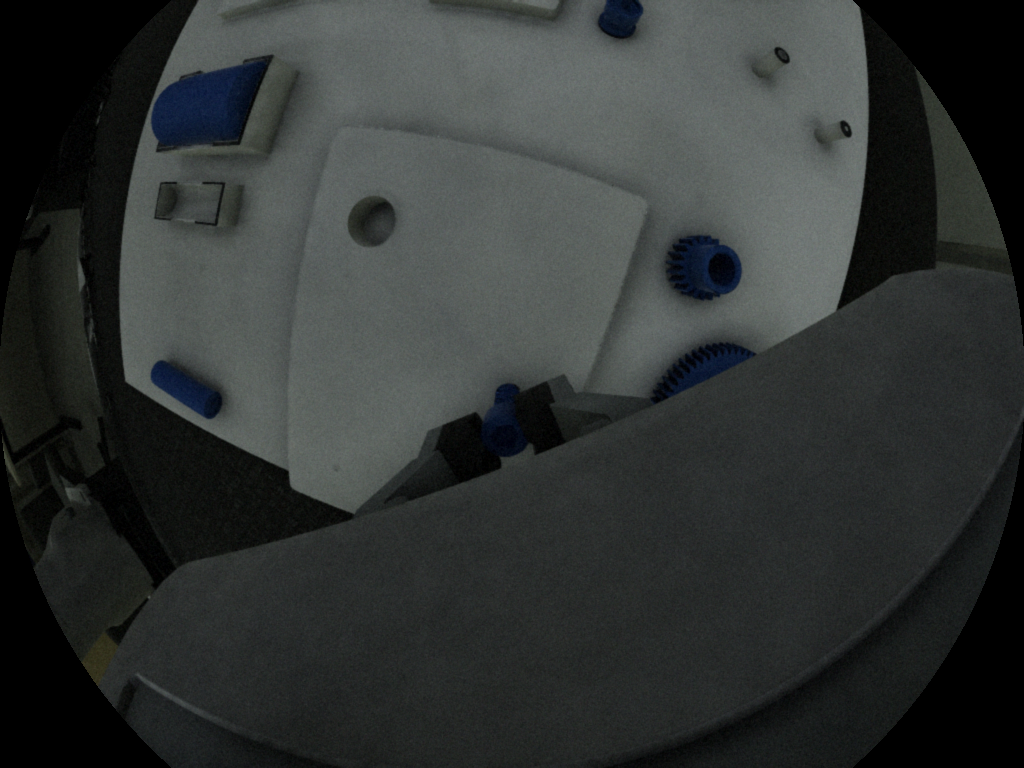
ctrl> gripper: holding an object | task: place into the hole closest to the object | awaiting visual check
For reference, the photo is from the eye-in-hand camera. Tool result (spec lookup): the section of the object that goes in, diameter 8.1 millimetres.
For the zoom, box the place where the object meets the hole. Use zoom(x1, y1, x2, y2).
zoom(460, 350, 560, 450)
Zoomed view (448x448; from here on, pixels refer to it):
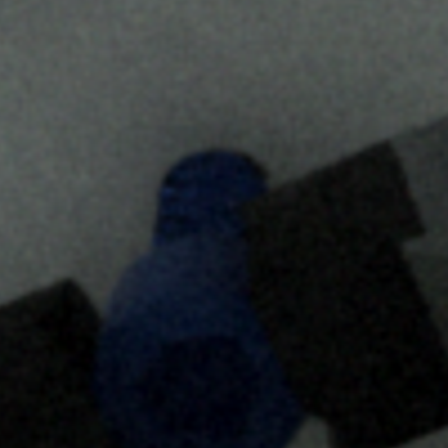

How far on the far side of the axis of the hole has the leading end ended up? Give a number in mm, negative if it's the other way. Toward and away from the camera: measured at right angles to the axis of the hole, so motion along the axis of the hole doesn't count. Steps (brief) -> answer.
Leading end at (215, 198), hole at (218, 208)
Gap along the axis ≈ 0.3 mm
Pushed straight in, it lands at (215, 197)
Its miss has a component of 10.8 px nearer to the camera
Scale that way ≈ 12.65 px/mm
Offset = 10.8 / 12.65 = 0.9 mm
Answer: -0.9

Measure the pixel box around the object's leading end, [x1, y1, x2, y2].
[158, 146, 271, 250]

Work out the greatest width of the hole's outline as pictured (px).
122 px

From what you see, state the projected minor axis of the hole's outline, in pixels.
113 px

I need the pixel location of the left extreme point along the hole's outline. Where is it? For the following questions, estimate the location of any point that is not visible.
(157, 202)

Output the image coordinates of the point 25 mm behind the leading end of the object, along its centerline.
(203, 364)

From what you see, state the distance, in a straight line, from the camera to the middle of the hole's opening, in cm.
11.6 cm

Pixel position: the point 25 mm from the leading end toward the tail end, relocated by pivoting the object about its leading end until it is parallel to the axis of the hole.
(200, 355)

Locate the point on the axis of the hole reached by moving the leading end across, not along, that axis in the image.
(218, 210)

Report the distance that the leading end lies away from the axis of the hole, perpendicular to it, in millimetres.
0.9 mm
